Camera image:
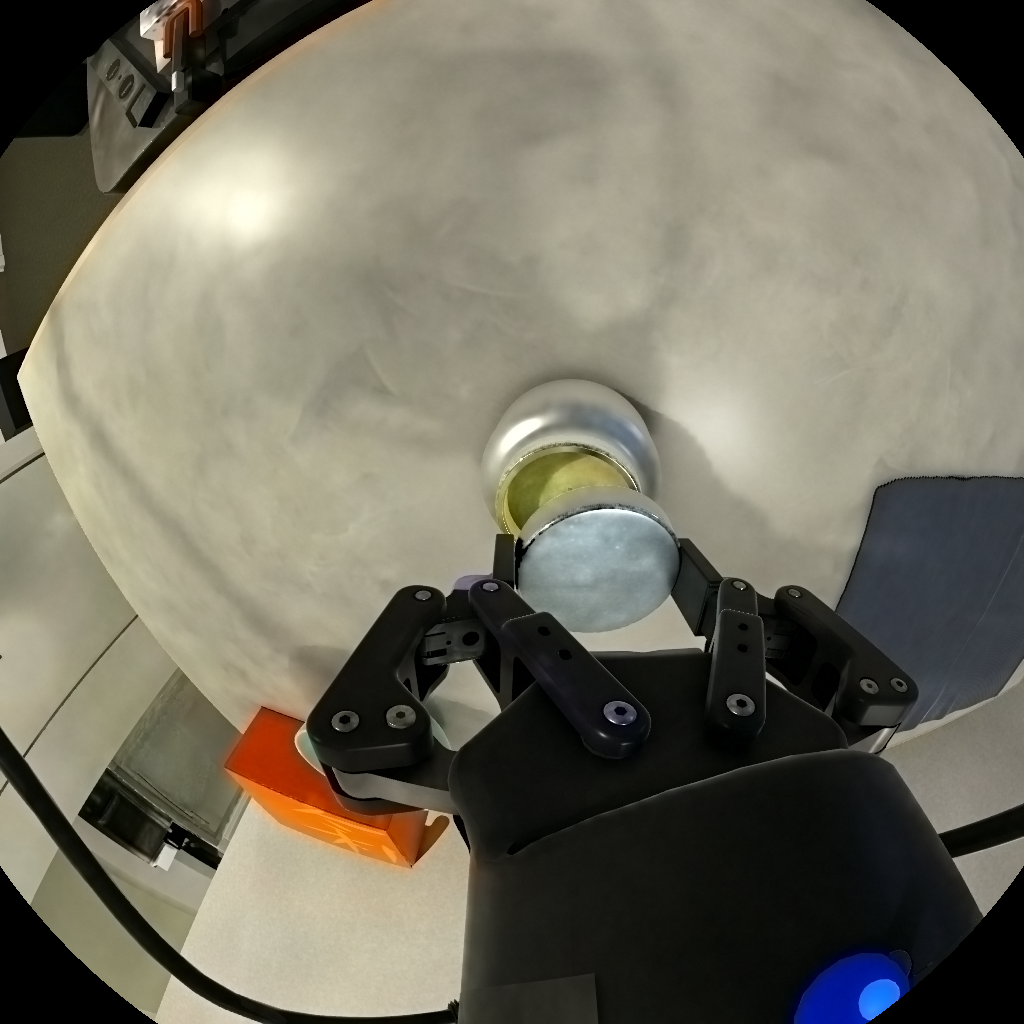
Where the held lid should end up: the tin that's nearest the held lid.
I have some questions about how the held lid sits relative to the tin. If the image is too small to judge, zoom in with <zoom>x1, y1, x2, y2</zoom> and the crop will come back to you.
<zoom>410, 360, 740, 690</zoom>
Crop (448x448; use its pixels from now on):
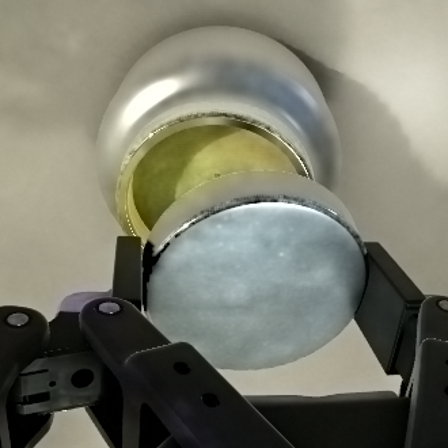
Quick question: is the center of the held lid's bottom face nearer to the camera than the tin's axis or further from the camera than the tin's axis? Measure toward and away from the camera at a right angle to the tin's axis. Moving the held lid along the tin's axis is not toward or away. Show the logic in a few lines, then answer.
Leading end at (252, 265), tin at (215, 208)
Gap along the axis ≈ 8.6 mm
Pushed straight on, it lands at (251, 248)
Its miss has a component of 39.6 px further from the camera
Scale that way ≈ 2.87 px/mm
Offset = 39.6 / 2.87 = 13.8 mm
Final answer: Further
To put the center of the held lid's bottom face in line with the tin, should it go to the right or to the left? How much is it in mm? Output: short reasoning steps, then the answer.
Leading end at (252, 265), tin at (215, 208)
Gap along the axis ≈ 8.6 mm
Pushed straight on, it lands at (251, 248)
Its miss has a component of 36.8 px to the right
Scale that way ≈ 3.39 px/mm
Offset = 36.8 / 3.39 = 10.9 mm
Final answer: Left, 10.9 mm
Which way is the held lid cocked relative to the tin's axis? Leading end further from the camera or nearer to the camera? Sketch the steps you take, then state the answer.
Leading end at (252, 265)
10 mm back along its center line: (257, 288)
If it were straight, that would be at (252, 286)
The difference has a component of 1.4 px further from the camera
At about 2.86 px/mm, that's 1.4 / 2.86 = 0.5 mm
Its back end leans asin(0.5 / 10) = 3° that way, so its leading end points nearer to the camera
Final answer: Nearer
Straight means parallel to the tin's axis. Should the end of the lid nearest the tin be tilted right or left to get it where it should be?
right
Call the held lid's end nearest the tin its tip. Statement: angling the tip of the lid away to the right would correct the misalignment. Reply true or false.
true
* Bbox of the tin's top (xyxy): [115, 113, 317, 289]
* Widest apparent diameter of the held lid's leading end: 219 px
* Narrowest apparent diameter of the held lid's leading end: 169 px
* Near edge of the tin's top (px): (214, 112)
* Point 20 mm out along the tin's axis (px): (212, 247)
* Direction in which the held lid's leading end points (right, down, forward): [0.02, -0.54, 0.84]
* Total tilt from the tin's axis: 8°
